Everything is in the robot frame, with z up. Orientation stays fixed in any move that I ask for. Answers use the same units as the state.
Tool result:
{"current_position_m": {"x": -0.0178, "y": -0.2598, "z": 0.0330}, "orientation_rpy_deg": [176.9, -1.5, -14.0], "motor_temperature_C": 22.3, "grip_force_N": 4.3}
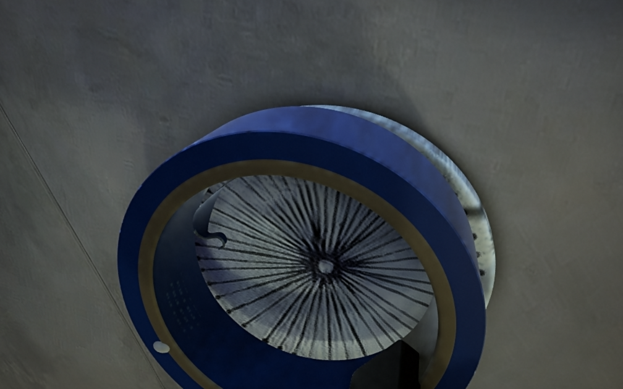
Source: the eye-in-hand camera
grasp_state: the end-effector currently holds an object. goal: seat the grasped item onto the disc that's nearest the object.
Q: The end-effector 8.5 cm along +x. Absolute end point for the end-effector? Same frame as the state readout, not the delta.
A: {"x": 0.0672, "y": -0.2598, "z": 0.0330}
